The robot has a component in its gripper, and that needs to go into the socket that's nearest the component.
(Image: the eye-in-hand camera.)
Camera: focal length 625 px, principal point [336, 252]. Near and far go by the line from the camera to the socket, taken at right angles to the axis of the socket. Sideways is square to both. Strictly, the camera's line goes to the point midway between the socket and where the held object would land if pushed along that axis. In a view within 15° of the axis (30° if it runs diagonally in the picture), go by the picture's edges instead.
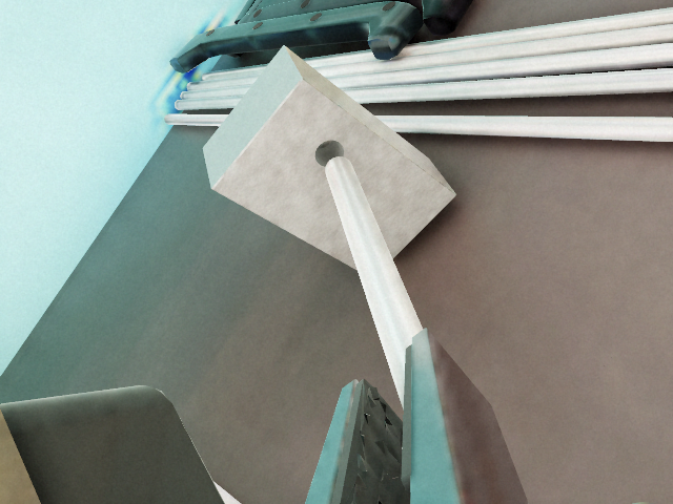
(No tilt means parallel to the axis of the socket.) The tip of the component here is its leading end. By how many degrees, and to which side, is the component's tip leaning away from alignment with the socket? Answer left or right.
3.0 degrees, right
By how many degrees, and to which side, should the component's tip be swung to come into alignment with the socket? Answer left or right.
3.0 degrees, left
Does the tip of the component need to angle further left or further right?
Further left
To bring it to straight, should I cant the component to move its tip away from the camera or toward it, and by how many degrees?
Tip toward the camera, 10.0°
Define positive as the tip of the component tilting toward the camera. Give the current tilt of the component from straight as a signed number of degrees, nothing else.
-10.0
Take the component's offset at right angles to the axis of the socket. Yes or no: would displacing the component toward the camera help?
No
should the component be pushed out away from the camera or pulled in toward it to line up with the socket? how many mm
pushed out away from the camera, 1 mm
